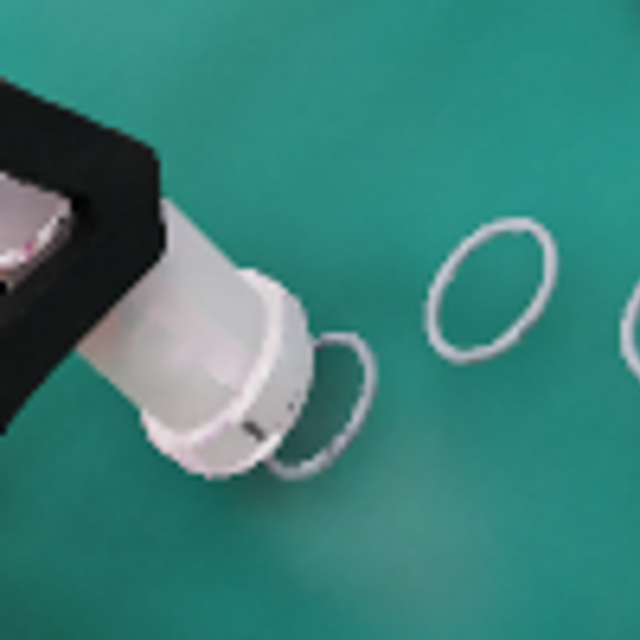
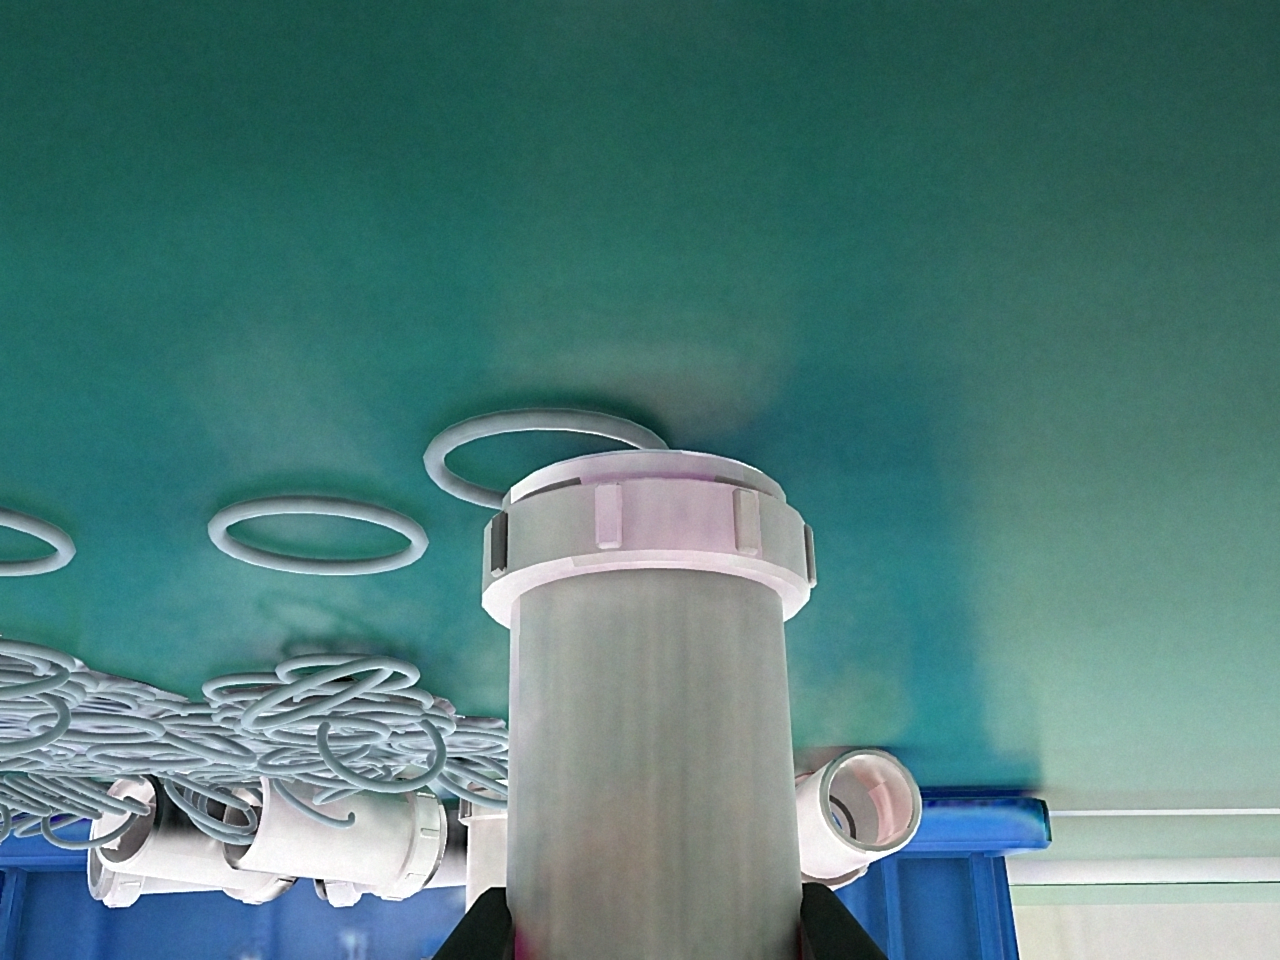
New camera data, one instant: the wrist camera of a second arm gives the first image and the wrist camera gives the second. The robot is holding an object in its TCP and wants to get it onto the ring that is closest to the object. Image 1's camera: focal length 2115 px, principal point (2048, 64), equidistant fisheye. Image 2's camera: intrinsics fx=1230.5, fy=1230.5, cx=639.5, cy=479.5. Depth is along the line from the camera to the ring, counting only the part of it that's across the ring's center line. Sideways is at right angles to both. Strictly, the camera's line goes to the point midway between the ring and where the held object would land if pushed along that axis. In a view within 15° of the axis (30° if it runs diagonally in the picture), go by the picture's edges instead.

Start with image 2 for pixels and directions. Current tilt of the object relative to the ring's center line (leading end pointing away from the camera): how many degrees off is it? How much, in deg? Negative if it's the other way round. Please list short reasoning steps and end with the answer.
If it were straight, the object would be seen about 70° from end-on
It's seen about 69° from end-on
Its rear end leans 70 - 69 = 1° toward the camera, so its leading end points away from the camera
So: +1

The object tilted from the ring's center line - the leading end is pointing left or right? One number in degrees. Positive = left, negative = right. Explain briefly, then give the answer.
Leading end at (643, 501)
30 mm back along its center line: (652, 830)
If it were straight, that would be at (648, 831)
The difference has a component of 3.8 px right
At about 11.71 px/mm, that's 3.8 / 11.71 = 0.3 mm
Its rear end leans asin(0.3 / 30) = 1° that way, so its leading end points left
So: +1

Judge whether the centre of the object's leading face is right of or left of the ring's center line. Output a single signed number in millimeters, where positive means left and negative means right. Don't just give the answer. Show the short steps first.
Leading end at (643, 501), ring at (549, 473)
Gap along the axis ≈ 4.0 mm
Pushed straight on, it lands at (643, 462)
Its miss has a component of 93.9 px right
Scale that way ≈ 10.38 px/mm
Offset = 93.9 / 10.38 = 9.0 mm
So: -9.0

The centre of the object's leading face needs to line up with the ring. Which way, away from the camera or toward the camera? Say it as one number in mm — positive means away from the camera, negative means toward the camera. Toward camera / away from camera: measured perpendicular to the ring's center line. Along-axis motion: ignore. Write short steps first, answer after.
Image 2: leading end at (643, 501), ring at (549, 473)
Image 1: leading end at (252, 396), ring at (312, 401)
Let g be the gap along the axis, d the offset away from image 2's camera, and s the offset to the right in image 2
s ≈ 9.0 mm
In image 2 it looks 2.5 mm out along the axis: 0.93 g + 0.37 d - 0.01 s = 2.5
In image 1 it looks 5.7 mm across the axis (down is positive): -0.94 d + 0.34 s = 5.7
Solving: g = 3.9 mm, d = -2.8 mm
So: +2.8
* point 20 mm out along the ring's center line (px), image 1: (229, 323)
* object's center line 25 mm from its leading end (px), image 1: (146, 299)
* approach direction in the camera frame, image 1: [0.03, 0.63, 0.78]
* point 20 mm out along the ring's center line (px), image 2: (546, 677)
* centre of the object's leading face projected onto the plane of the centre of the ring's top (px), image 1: (268, 411)

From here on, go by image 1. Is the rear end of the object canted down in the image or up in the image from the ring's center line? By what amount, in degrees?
down, 1°

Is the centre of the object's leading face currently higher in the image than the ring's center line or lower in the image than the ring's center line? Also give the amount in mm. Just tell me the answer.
lower, 5.6 mm

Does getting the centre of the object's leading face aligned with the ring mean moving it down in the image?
no
